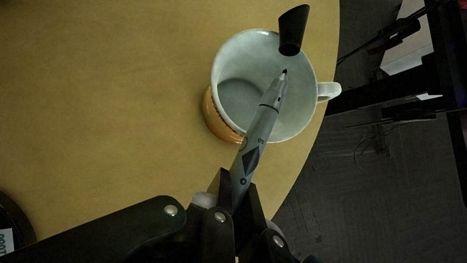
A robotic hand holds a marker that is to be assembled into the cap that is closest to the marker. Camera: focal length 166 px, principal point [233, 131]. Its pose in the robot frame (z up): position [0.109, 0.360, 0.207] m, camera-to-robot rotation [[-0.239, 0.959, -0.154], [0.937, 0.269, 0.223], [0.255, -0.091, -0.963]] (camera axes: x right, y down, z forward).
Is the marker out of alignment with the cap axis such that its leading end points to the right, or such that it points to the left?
right
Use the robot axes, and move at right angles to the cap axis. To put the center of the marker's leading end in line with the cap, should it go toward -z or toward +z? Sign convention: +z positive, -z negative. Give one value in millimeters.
-2.1
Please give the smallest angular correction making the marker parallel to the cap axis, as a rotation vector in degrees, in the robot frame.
[0, 2, 12]
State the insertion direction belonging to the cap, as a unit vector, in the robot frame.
[-1.00, 0.00, 0.01]
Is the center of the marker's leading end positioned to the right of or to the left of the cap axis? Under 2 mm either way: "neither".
neither
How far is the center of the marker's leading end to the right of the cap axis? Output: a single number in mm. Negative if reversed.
0.9
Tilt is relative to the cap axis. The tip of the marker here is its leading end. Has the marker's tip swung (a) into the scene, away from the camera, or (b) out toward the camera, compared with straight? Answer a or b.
a
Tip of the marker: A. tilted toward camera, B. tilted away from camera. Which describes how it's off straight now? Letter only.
B
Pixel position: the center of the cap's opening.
[289, 50]
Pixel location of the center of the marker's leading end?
[286, 68]
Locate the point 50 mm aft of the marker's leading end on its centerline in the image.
[260, 127]
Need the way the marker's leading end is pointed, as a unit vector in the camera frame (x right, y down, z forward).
[0.42, -0.88, 0.22]
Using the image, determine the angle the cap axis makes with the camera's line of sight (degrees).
53°
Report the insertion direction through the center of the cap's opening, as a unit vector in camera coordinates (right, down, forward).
[0.24, -0.96, 0.14]
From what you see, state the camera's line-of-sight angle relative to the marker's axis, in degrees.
52°
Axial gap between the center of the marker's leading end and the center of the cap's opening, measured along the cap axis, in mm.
16.3 mm
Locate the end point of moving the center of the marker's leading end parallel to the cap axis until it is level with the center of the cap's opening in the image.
[290, 48]
